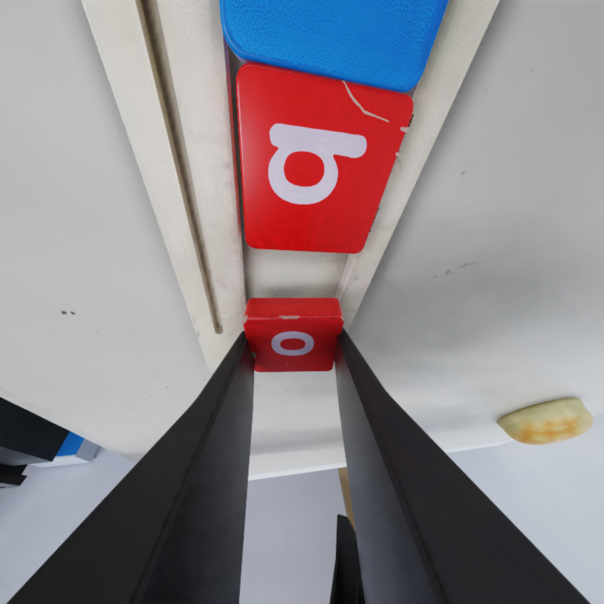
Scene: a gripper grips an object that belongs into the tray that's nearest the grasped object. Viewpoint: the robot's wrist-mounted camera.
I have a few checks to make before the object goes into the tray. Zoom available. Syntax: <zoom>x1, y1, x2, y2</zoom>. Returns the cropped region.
<zoom>150, 210, 440, 500</zoom>
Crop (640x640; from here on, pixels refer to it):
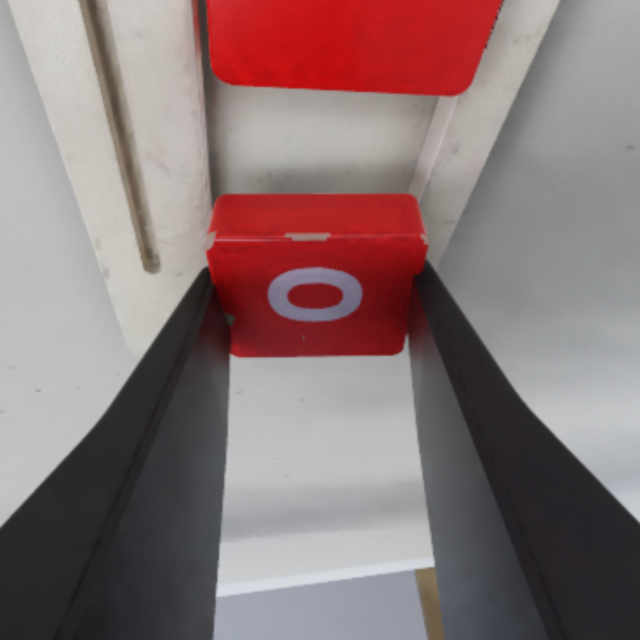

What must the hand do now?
Swing the object's tail end 5° right and 3° farther from the camera, pivoting on its leading end. Turn it 6° clockwise, as seen from its tail end. Shift the object 2 mm closer to the camera. Then push it straight in.

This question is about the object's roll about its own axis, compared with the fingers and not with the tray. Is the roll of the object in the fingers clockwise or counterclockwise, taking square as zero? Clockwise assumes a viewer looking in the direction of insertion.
Clockwise
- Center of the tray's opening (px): [311, 243]
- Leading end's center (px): [316, 261]
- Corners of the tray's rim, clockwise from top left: [194, 49], [468, 68], [369, 340], [218, 347]
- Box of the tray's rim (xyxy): [194, 49, 468, 347]
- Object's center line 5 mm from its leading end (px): [316, 284]
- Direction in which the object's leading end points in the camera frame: [-0.04, -0.67, 0.74]
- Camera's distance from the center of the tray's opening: 8.1 cm
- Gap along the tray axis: 3 mm
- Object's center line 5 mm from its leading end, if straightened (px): [319, 285]
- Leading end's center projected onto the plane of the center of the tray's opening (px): [315, 248]
